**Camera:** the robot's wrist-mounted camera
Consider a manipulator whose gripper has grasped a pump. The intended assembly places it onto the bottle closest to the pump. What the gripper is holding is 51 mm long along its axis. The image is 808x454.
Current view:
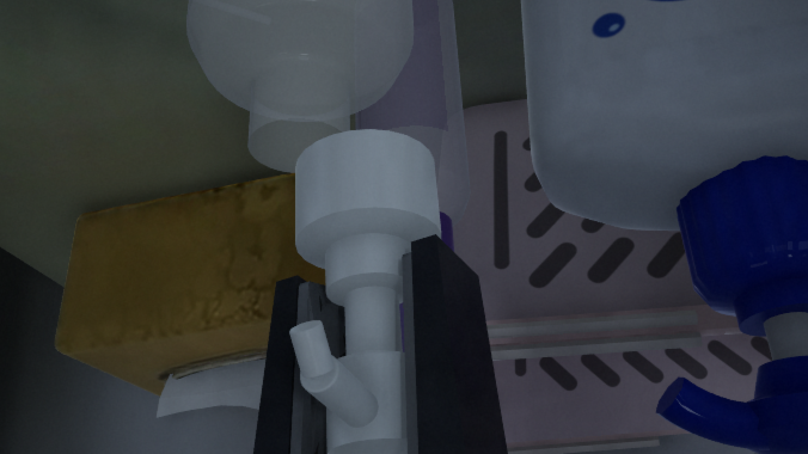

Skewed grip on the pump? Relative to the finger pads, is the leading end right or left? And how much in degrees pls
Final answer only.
left, 1°
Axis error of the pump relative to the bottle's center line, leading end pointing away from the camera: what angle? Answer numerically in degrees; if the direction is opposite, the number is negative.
3
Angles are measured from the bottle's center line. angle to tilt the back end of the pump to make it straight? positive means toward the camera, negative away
-3°
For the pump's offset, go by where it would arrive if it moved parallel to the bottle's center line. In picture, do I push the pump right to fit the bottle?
No
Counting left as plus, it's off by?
-12 mm
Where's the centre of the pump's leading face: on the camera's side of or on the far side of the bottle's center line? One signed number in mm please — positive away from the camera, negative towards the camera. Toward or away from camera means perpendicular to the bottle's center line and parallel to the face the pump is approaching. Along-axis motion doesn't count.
-5
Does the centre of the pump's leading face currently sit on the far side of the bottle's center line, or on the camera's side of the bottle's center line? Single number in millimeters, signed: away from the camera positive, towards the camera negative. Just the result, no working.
-5
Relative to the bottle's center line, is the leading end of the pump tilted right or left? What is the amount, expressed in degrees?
left, 1°
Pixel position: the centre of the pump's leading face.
x=365, y=166
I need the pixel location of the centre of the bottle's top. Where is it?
x=300, y=89
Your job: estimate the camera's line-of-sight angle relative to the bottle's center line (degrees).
53°
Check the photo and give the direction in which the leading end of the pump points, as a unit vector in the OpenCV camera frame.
[-0.06, -0.85, 0.53]
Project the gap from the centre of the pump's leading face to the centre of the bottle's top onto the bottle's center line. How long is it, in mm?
21 mm
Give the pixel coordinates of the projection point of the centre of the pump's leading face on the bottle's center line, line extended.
x=298, y=179
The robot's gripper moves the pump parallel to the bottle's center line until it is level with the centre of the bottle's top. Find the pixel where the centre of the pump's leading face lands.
x=363, y=75
